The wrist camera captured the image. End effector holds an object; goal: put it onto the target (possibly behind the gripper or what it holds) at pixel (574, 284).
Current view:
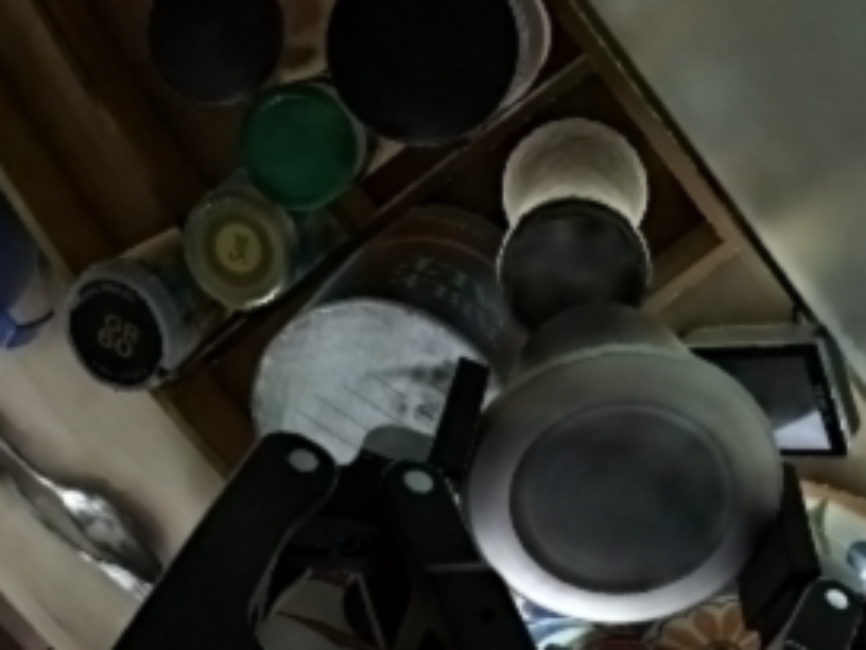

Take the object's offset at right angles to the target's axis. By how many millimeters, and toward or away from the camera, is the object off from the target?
18.8 mm away from the camera.

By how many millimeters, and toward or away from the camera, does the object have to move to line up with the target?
18.8 mm toward the camera.

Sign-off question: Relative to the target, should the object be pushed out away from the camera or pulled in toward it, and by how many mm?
In toward the camera, 18.8 mm

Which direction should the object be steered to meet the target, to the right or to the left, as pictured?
It should be steered to the left.

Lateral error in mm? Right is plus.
6.7 mm

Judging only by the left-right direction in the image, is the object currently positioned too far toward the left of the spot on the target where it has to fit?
No

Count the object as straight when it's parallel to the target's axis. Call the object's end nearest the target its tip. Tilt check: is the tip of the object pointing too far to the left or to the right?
left

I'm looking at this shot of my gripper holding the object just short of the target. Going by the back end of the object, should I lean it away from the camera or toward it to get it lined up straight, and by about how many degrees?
Away from the camera, 2°

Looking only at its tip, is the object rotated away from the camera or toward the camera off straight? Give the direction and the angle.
Away from the camera, 2°
